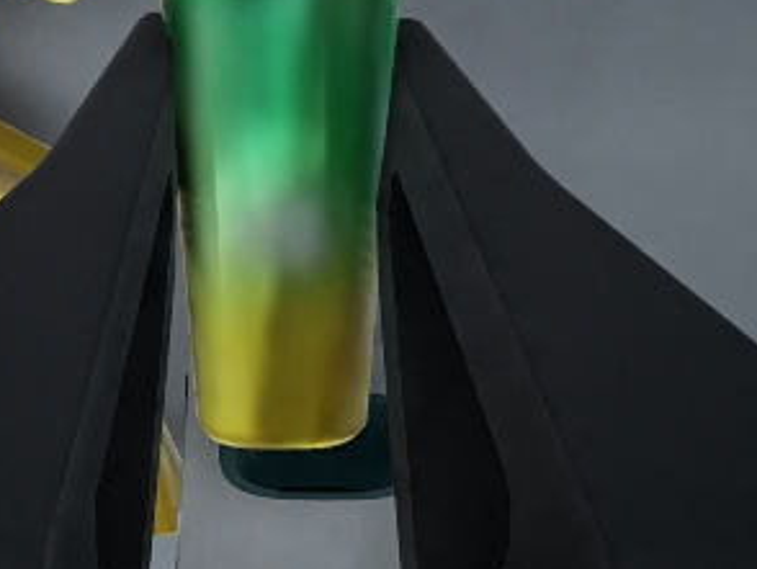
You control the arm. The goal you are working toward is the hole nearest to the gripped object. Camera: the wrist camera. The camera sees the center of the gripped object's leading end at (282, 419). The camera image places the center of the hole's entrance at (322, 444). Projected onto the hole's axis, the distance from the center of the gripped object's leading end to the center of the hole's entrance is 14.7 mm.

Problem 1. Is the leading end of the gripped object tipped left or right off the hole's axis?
right
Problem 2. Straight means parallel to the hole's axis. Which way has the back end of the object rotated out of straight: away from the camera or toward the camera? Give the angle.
Away from the camera, 12.3°
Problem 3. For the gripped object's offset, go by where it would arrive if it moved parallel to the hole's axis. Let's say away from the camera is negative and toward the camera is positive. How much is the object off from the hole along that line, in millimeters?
+2.9 mm
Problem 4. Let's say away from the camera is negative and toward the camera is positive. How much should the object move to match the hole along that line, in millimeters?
-2.9 mm
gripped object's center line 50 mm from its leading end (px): (281, 123)
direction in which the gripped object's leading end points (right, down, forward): [-0.01, 0.66, 0.75]
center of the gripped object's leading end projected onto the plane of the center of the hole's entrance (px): (280, 461)
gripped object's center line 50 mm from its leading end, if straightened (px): (289, 212)
